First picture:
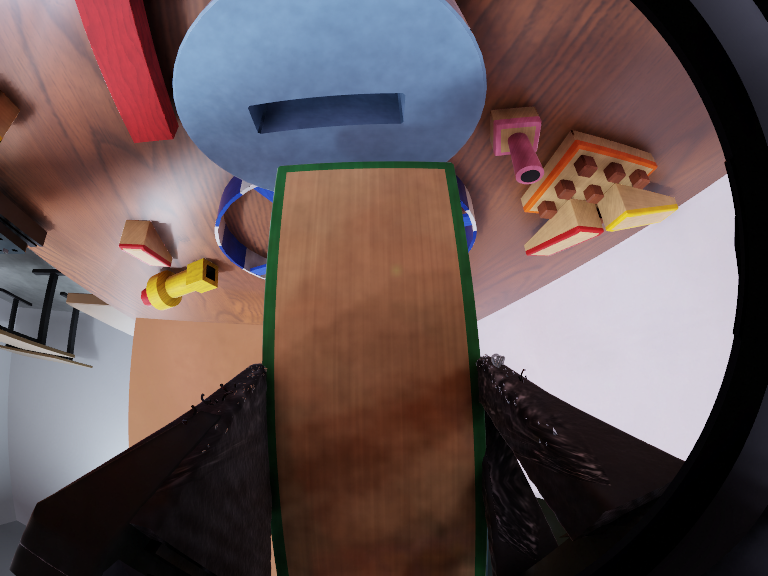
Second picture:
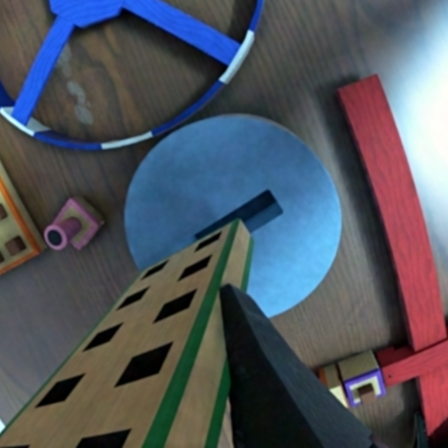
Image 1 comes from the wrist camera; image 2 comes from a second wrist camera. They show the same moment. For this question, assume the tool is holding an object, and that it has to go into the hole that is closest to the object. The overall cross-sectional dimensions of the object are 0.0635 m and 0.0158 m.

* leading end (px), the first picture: x=365, y=172
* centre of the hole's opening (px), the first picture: x=326, y=112
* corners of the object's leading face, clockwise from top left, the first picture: x=276, y=164, x=453, y=160, x=445, y=184, x=285, y=188
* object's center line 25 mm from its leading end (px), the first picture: x=367, y=232
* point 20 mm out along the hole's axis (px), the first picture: x=323, y=145
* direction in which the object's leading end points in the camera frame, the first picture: [-0.04, -0.96, 0.29]
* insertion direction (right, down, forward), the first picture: [-0.04, -0.94, 0.33]
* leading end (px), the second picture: x=195, y=257
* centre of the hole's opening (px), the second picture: x=230, y=229
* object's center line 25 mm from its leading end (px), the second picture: x=185, y=276
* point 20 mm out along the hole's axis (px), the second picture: x=227, y=241
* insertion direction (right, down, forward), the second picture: [0.17, -0.13, 0.98]
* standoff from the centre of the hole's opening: 31.8 mm
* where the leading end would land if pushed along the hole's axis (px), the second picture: x=204, y=237
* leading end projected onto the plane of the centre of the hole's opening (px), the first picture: x=364, y=116
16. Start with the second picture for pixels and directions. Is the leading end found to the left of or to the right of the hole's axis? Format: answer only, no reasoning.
left
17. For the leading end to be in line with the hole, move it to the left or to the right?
right
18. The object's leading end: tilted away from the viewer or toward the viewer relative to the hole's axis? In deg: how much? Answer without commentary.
1 degree away
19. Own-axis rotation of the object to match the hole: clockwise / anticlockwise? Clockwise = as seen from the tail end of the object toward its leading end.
anticlockwise
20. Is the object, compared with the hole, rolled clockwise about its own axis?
yes
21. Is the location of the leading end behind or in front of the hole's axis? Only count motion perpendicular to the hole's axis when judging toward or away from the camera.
behind
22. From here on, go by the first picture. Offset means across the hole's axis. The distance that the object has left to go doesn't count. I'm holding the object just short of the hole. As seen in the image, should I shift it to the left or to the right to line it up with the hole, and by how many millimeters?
To the left, 16.3 mm
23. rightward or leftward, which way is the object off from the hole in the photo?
rightward
